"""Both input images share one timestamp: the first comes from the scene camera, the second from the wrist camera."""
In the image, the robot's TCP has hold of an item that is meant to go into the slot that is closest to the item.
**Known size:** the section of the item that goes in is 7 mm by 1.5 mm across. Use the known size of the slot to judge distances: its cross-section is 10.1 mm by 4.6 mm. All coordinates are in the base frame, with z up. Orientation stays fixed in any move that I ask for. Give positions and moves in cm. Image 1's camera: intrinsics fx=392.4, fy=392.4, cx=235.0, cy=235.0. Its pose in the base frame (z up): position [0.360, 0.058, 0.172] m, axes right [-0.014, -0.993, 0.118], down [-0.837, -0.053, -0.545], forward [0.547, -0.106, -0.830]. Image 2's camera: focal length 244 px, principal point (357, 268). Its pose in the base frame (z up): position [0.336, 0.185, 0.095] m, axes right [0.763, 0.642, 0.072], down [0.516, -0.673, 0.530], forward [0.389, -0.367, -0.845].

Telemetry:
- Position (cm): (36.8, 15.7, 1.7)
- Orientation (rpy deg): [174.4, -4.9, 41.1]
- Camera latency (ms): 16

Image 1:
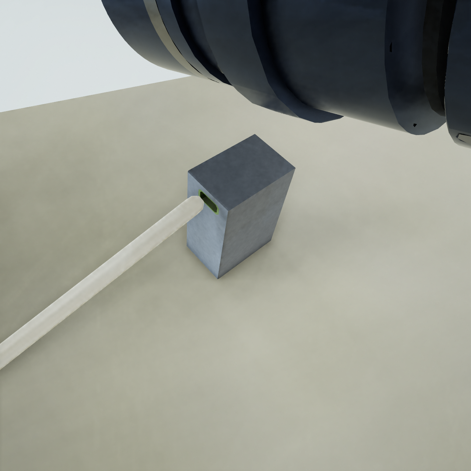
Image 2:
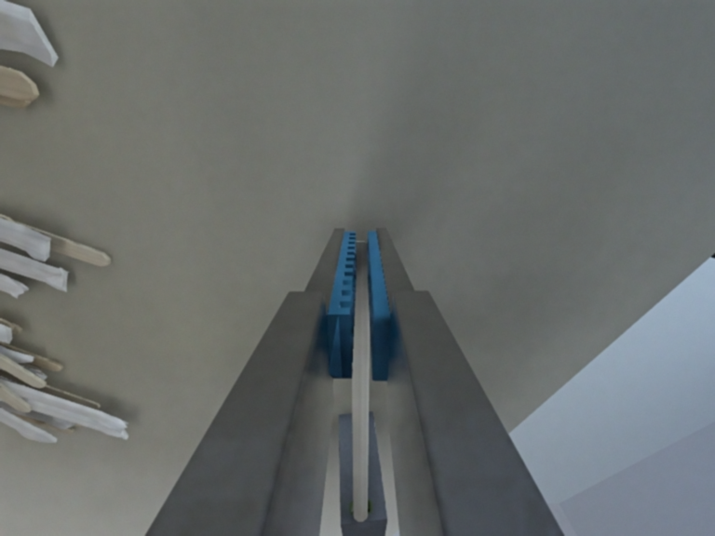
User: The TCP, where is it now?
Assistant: (36.8, 15.7, 1.7)
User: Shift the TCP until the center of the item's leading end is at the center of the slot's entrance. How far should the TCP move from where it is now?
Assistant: (0.3, -0.3, -0.6)
